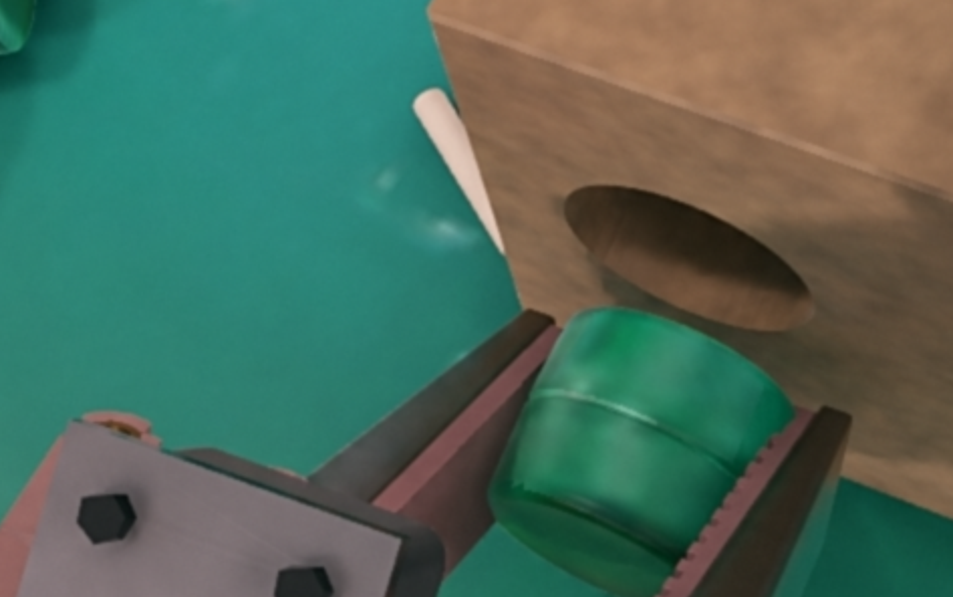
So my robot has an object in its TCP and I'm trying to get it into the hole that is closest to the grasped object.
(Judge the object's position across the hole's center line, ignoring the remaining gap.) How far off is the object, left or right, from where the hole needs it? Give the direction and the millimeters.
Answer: 6 mm right
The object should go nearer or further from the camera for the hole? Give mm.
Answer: Nearer, 7 mm.
